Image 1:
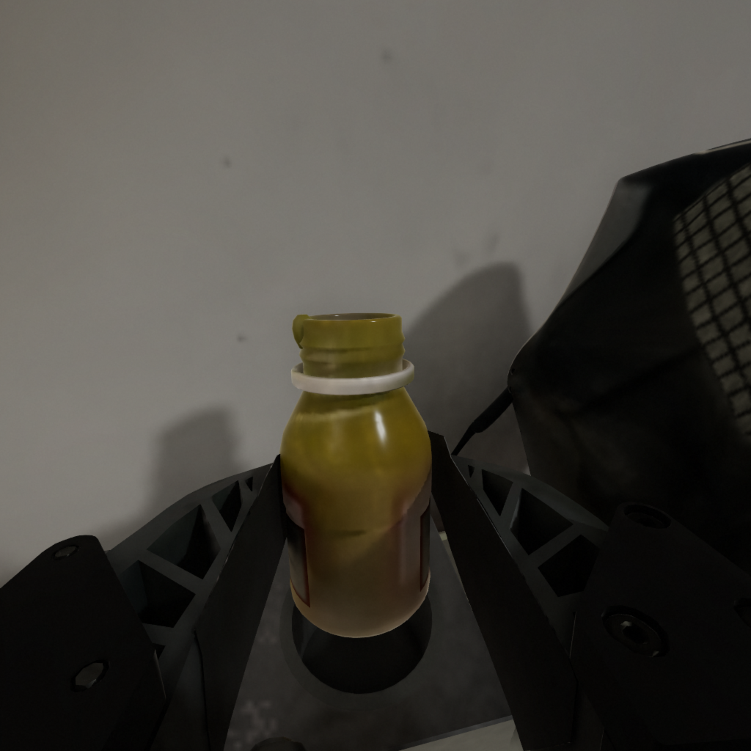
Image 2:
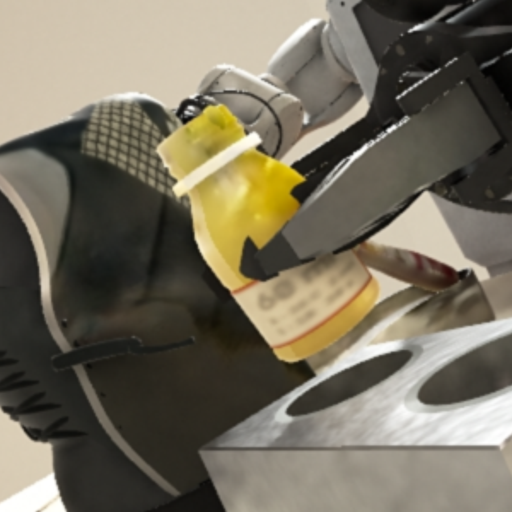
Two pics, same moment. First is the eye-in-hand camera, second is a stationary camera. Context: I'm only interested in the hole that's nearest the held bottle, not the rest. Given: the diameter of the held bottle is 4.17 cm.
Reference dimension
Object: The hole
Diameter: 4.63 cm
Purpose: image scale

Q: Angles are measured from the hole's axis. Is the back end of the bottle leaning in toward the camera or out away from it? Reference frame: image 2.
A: toward
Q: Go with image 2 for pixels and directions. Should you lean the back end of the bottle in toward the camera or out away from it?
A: away
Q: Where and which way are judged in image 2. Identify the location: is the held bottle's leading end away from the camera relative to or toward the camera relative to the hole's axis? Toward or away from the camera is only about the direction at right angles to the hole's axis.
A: away
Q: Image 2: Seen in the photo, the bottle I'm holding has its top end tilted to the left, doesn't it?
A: Yes
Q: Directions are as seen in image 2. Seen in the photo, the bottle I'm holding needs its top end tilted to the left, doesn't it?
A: No
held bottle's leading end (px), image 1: [361, 581]
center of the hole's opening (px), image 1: [362, 609]
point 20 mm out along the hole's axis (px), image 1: [362, 570]
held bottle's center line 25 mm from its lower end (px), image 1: [358, 508]
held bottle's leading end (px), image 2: [334, 326]
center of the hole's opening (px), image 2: [349, 381]
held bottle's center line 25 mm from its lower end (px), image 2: [291, 266]
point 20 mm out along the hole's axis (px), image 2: [325, 327]
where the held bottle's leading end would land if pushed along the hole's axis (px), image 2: [356, 377]
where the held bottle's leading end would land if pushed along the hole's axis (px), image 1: [361, 619]
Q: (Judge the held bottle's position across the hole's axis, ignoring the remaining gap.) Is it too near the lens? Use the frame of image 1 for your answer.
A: Yes
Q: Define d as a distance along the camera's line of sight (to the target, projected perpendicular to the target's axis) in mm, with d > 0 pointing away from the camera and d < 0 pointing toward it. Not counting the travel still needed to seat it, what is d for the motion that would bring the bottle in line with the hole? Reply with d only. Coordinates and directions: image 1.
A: 2.9
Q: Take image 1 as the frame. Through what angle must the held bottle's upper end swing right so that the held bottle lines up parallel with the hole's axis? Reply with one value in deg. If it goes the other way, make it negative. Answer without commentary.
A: 1
